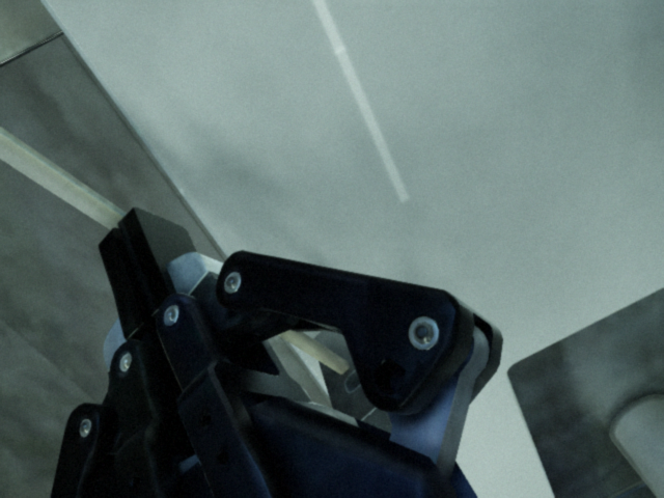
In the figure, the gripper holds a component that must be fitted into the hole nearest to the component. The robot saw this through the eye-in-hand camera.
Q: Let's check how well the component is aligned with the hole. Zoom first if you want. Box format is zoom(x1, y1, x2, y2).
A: zoom(280, 310, 390, 420)
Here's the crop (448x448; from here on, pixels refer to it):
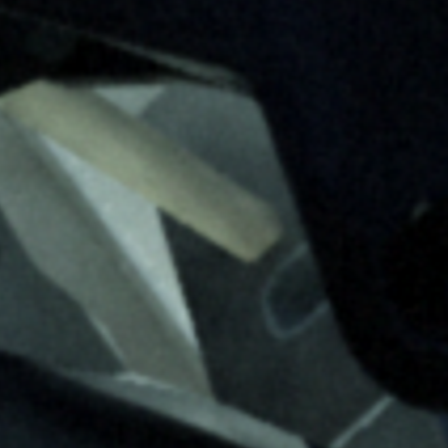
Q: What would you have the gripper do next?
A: Swing the component's back end 3° down in the image, pivoting on its leading end. Move the component 2.3 mm down in the image and 4.9 mm toward the camera. Then push it straight in.
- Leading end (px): x=259, y=235
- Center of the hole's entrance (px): x=301, y=287
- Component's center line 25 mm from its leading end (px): x=81, y=116
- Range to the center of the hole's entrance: 22.2 cm
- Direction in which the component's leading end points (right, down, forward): [0.66, 0.54, 0.52]
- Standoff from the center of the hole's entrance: 3.7 mm
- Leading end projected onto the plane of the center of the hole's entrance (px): x=285, y=249
